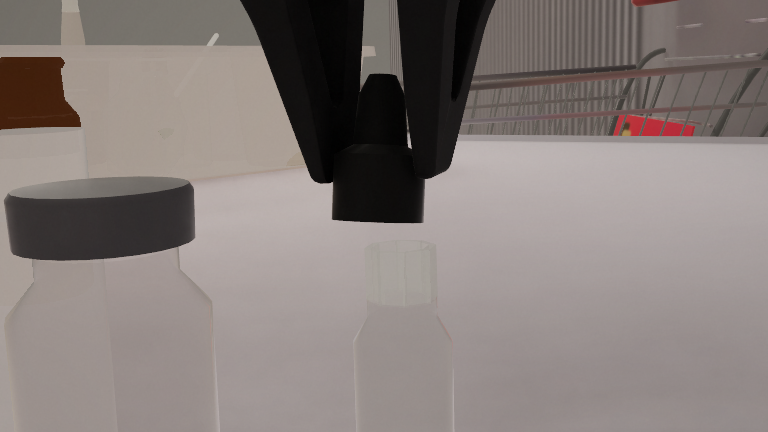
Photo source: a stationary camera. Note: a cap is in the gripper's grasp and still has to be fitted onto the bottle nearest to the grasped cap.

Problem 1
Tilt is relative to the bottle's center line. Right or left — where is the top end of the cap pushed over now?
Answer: It is pushed over to the right.
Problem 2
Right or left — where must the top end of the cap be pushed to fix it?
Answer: It must be pushed to the left.
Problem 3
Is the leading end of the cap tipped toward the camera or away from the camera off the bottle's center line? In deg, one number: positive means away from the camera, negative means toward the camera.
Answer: -8
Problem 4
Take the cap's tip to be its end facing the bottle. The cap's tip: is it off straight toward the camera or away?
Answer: Toward, by 8°.
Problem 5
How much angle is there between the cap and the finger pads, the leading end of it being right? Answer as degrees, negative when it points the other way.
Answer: 0
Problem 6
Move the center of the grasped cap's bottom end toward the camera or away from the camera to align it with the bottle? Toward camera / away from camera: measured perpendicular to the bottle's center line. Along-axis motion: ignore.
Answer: toward
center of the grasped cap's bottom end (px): (377, 221)
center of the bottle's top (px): (399, 245)
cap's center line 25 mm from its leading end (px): (380, 96)
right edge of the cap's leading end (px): (423, 222)
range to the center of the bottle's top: 17.2 cm
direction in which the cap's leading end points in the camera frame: [-0.02, 1.00, 0.02]
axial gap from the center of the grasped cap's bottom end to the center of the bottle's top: 4.3 mm
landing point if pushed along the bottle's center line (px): (378, 242)
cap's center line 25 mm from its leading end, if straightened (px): (373, 95)
